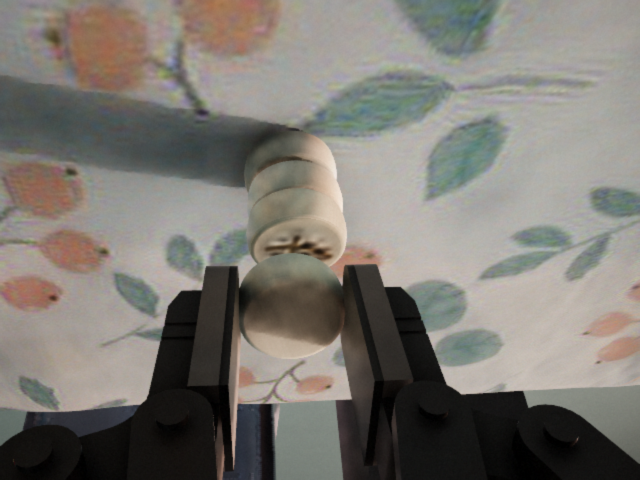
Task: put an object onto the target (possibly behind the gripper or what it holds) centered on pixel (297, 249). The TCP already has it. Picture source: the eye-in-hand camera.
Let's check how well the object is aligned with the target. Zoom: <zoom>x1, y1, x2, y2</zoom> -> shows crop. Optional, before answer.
<zoom>190, 180, 390, 380</zoom>
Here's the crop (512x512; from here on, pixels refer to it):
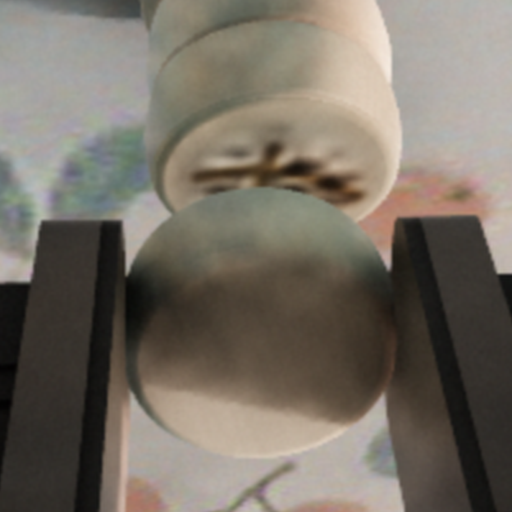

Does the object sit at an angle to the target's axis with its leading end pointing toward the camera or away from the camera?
away

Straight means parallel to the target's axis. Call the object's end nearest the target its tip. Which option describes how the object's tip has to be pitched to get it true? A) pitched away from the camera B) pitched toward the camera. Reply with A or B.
B

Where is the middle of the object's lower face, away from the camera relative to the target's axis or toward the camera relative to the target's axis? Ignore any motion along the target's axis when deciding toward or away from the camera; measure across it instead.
away

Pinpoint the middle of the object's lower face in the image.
(256, 290)

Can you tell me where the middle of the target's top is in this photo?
(276, 178)

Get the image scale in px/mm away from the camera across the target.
6.4

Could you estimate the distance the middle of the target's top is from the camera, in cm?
14.5 cm

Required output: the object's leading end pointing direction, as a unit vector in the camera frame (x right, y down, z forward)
[-0.09, -0.53, 0.84]

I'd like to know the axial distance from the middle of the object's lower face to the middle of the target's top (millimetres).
11.4 mm

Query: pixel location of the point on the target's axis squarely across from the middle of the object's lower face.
(282, 277)

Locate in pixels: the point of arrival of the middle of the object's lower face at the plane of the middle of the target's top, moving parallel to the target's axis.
(251, 192)
